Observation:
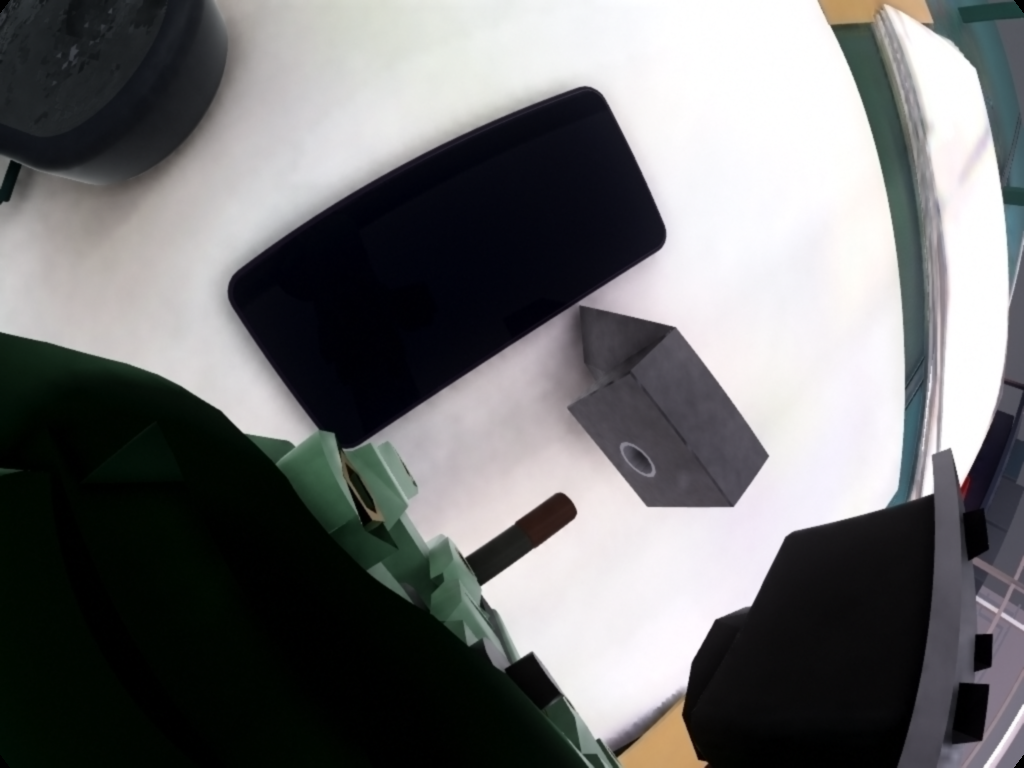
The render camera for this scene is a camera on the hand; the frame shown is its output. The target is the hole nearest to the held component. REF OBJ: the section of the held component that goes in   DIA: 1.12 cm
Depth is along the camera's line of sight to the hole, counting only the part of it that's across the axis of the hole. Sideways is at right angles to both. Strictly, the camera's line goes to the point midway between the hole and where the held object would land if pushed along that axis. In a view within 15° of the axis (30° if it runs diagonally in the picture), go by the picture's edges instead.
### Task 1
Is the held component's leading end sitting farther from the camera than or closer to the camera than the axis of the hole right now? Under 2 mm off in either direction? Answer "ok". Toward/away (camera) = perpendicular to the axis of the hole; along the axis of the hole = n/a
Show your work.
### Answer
Leading end at [568, 503], hole at [637, 459]
Gap along the axis ≈ 27.0 mm
Pushed straight in, it lands at [619, 453]
Its miss has a component of 8.2 px farther from the camera
Scale that way ≈ 1.13 px/mm
Offset = 8.2 / 1.13 = 7.3 mm
So: Farther

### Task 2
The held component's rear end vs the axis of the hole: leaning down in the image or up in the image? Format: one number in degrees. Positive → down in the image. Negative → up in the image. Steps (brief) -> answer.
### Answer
Leading end at [568, 503]
30 mm back along its center line: [499, 553]
If it were straight, that would be at [503, 562]
The difference has a component of 9.0 px up in the image
At about 3.01 px/mm, that's 9.0 / 3.01 = 3.0 mm
Its rear end leans asin(3.0 / 30) = 6° that way, so its leading end points down in the image
So: -6

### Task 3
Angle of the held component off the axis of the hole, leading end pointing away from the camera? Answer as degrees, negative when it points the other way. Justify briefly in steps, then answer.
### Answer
If it were straight, the held component would be seen about 76° from end-on
It's seen about 68° from end-on
Its rear end leans 76 - 68 = 8° closer to the camera, so its leading end points farther from the camera
So: 8

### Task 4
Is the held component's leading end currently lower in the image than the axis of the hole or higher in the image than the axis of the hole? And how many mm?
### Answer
6.4 mm higher

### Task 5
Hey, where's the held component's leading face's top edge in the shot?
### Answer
[558, 491]

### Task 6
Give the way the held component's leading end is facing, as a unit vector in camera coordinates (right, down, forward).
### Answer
[0.79, -0.45, 0.42]

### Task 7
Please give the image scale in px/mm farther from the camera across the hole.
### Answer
1.2

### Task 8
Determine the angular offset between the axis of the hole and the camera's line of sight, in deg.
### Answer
66

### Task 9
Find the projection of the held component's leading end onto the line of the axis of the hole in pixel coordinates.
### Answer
[584, 513]
